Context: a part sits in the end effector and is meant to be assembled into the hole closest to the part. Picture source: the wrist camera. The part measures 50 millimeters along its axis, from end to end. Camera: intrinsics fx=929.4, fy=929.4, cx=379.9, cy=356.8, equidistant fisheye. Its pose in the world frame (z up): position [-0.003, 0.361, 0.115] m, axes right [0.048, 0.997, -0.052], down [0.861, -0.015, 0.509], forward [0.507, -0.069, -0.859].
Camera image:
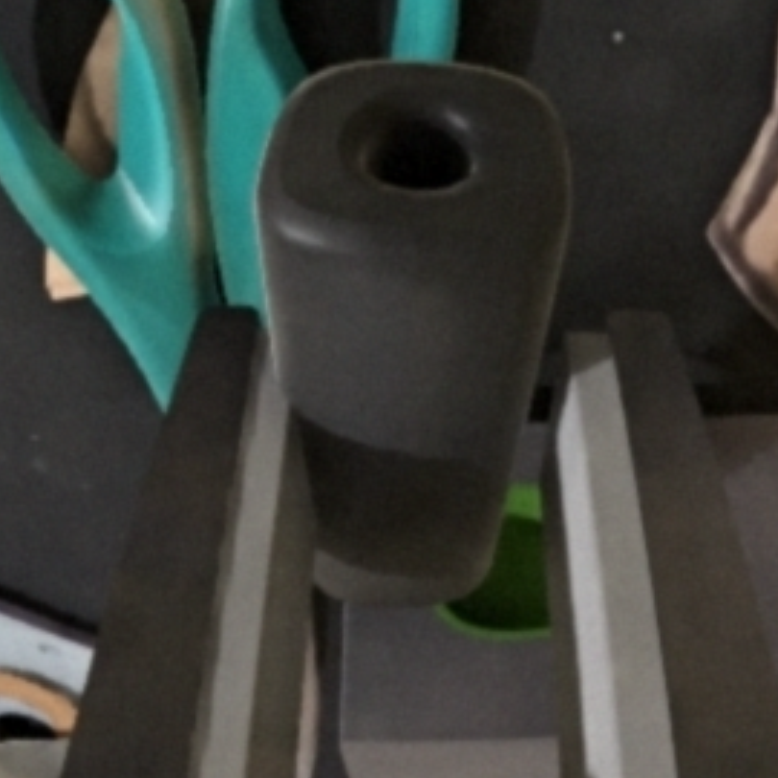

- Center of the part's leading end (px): [398, 528]
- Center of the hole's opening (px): [521, 558]
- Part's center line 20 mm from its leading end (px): [407, 421]
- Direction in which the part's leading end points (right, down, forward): [-0.02, 0.57, 0.82]
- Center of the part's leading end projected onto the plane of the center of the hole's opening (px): [403, 603]

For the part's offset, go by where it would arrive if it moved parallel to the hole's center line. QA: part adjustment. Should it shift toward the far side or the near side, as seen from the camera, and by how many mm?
Far side, 6.6 mm

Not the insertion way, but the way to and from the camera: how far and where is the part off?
6.6 mm too close to the camera

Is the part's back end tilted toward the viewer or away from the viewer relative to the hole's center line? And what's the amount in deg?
5 deg toward

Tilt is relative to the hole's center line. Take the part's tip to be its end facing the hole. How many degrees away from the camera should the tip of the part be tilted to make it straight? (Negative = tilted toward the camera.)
-5°

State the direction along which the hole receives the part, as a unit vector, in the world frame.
[0.95, -0.01, -0.32]

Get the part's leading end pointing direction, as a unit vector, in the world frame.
[0.91, -0.08, -0.41]
